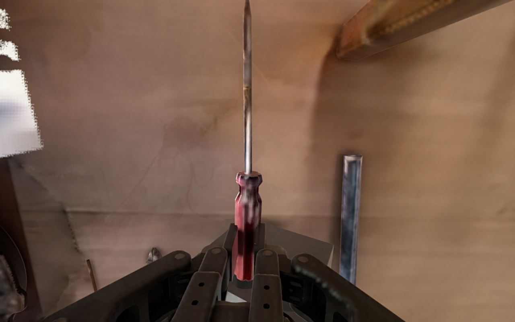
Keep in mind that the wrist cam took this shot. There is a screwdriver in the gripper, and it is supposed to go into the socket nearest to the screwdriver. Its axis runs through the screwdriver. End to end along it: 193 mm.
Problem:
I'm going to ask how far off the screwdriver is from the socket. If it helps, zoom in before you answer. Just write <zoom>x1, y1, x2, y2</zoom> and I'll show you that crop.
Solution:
<zoom>190, 180, 320, 310</zoom>
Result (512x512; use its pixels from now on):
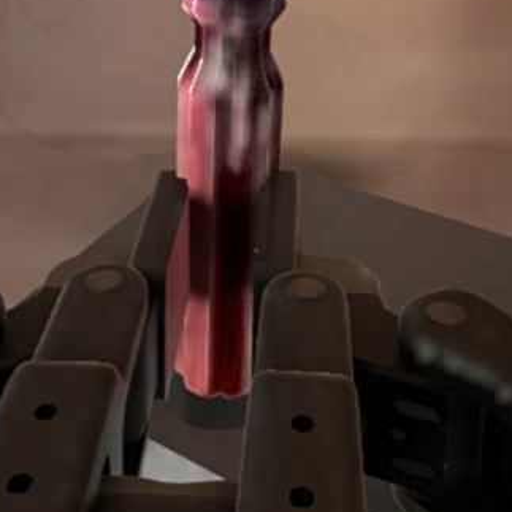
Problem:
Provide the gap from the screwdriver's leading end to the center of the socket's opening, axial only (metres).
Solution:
0.0048 m
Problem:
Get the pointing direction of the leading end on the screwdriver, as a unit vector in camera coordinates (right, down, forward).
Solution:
[-0.03, 0.97, 0.23]
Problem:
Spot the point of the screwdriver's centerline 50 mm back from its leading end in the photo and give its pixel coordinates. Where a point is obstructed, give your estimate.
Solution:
(226, 147)
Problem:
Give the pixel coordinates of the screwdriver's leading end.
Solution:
(221, 371)
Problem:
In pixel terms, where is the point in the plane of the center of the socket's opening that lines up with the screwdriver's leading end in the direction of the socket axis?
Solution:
(221, 391)
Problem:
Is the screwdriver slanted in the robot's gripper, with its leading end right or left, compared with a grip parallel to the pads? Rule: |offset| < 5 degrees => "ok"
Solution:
ok
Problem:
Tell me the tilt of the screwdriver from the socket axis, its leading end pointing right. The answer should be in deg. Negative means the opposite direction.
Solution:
-1
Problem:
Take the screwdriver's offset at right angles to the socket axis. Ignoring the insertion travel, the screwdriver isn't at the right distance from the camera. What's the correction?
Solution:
Move it farther from the camera.
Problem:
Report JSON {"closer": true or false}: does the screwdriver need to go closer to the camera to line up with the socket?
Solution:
{"closer": false}
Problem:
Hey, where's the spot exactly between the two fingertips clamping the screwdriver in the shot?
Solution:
(227, 218)
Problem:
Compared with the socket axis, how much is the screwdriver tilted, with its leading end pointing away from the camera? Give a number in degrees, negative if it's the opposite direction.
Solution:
-1
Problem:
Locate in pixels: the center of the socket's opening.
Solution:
(219, 384)
